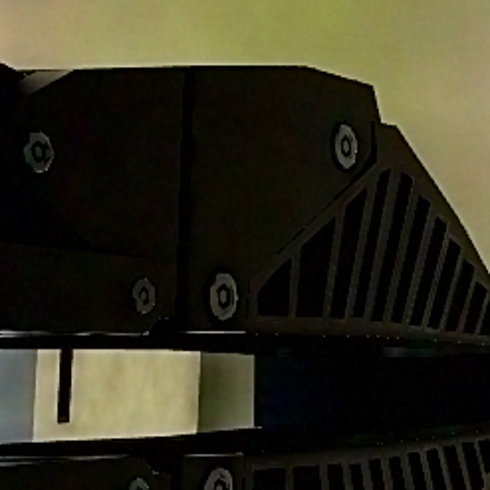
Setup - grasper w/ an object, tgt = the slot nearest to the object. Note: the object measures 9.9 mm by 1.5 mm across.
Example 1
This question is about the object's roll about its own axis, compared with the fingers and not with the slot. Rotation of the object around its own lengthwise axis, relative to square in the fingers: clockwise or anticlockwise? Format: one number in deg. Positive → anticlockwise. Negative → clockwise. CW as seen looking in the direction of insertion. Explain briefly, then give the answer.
Across its leading end, its midline runs from [255, 426] to [256, 355]
Square in the fingers, that would run from [255, 426] to [257, 355]
So it's rolled about 2° anticlockwise
So: 2

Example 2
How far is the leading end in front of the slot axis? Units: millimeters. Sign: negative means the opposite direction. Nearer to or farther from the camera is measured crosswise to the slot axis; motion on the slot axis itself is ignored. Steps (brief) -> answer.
Leading end at [256, 390], slot at [65, 378]
Gap along the axis ≈ 28.5 mm
Pushed straight in, it lands at [47, 391]
Its miss has a component of 16.8 px toward the viewer
Scale that way ≈ 4.42 px/mm
Offset = 16.8 / 4.42 = 3.8 mm
So: 3.8

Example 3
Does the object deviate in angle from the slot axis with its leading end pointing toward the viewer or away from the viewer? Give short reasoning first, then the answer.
Leading end at [256, 390]
30 mm back along its center line: [469, 387]
If it were straight, that would be at [474, 390]
The difference has a component of 4.1 px toward the viewer
At about 2.43 px/mm, that's 4.1 / 2.43 = 1.7 mm
Its tail end leans asin(1.7 / 30) = 3° that way, so its leading end points away from the viewer
So: Away

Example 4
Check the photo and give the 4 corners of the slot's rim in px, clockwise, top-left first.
[61, 339], [72, 339], [68, 416], [57, 417]

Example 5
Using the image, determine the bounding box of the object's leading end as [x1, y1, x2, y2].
[252, 355, 259, 426]

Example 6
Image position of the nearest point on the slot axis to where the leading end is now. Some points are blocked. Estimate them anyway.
[269, 377]

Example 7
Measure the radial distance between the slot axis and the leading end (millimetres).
4.2 mm
